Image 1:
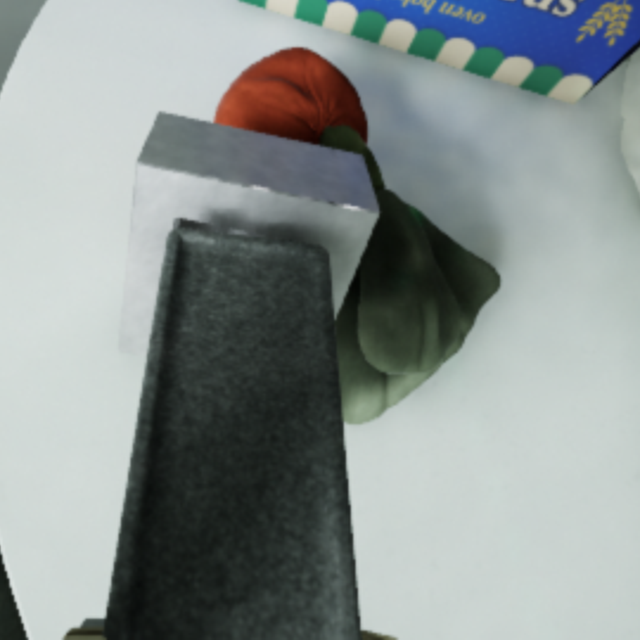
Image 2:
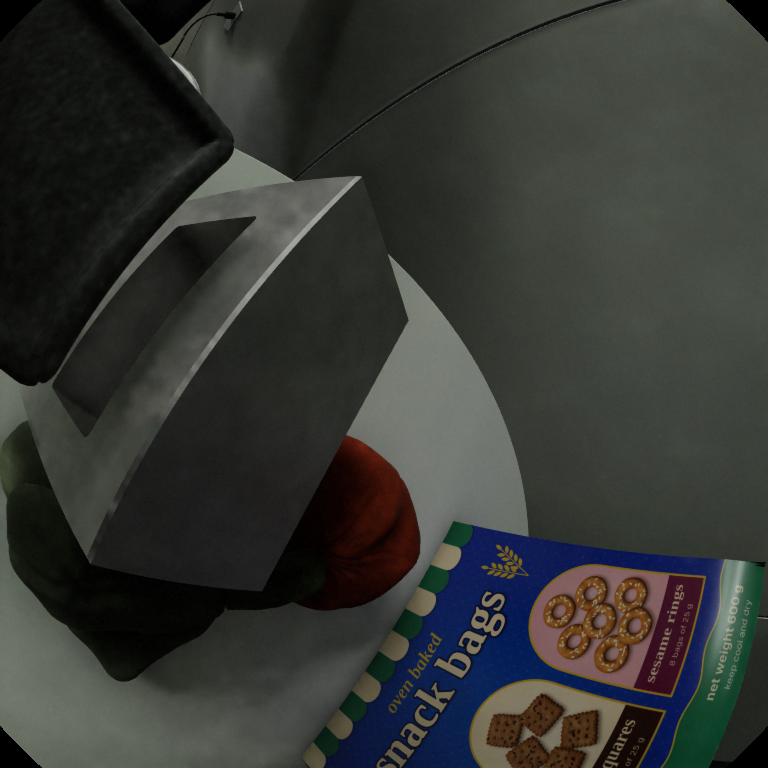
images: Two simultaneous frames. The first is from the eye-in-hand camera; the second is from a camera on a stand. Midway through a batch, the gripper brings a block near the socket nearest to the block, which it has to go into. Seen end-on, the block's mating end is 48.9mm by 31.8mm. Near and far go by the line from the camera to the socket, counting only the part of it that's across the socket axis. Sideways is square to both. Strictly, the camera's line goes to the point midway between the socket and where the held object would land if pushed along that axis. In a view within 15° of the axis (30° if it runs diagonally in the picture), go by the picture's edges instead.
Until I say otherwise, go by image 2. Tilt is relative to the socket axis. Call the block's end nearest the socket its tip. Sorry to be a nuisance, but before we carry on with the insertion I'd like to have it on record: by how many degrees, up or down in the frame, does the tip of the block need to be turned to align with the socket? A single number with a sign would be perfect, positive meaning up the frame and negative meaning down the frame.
-6°
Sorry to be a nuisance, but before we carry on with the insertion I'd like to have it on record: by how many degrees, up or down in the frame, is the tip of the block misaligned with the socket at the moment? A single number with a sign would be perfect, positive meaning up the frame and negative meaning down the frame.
+6°
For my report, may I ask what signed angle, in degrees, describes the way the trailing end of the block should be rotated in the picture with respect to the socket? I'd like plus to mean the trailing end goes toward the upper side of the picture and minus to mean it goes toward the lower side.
+6°
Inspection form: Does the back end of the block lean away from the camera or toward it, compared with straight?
The back end leans 12° away from the camera.
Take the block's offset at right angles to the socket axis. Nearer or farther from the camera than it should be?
nearer
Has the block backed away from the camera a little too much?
No
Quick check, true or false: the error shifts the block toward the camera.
True
